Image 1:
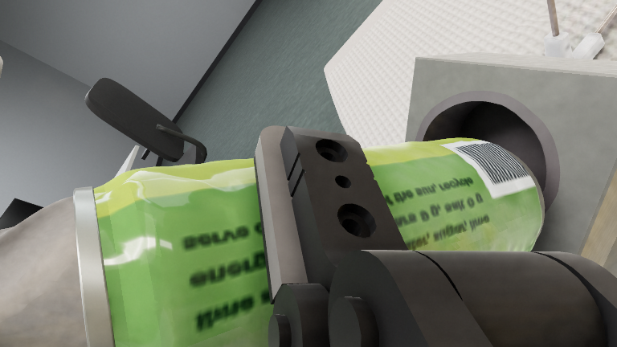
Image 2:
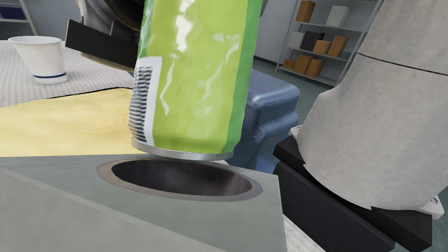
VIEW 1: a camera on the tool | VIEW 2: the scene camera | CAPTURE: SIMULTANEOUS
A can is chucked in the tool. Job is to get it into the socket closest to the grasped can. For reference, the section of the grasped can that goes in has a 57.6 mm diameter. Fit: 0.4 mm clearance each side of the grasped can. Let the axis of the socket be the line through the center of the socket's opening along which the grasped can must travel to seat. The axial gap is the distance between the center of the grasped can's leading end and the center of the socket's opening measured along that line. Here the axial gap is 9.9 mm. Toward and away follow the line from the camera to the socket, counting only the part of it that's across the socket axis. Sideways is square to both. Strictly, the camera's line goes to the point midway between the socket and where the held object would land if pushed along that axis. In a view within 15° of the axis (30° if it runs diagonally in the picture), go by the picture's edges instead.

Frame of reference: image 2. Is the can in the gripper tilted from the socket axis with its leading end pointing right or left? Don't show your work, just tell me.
right
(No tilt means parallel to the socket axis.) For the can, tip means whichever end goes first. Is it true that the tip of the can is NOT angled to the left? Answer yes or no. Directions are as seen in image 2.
yes
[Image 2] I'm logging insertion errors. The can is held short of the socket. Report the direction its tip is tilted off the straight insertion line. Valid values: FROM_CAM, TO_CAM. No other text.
FROM_CAM
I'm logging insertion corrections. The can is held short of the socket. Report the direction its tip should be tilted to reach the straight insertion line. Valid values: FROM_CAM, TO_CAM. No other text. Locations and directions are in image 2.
TO_CAM
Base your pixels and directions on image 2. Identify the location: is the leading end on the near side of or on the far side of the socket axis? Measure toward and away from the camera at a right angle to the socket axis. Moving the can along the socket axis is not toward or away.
far side
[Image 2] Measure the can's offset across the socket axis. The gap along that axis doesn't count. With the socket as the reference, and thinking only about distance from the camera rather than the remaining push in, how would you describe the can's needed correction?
Closer to the camera
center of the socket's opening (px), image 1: (473, 165)
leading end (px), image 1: (476, 202)
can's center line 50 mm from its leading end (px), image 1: (397, 225)
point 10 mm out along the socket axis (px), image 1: (460, 170)
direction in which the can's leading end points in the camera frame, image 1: [0.83, -0.12, 0.54]
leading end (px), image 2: (185, 147)
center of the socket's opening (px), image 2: (187, 172)
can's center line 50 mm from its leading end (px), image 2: (199, 54)
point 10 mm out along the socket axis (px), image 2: (191, 150)
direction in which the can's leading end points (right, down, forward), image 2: [-0.16, 0.99, 0.03]
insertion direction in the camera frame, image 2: [-0.16, 0.98, -0.09]
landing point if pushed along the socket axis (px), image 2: (181, 166)
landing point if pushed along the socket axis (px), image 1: (488, 196)
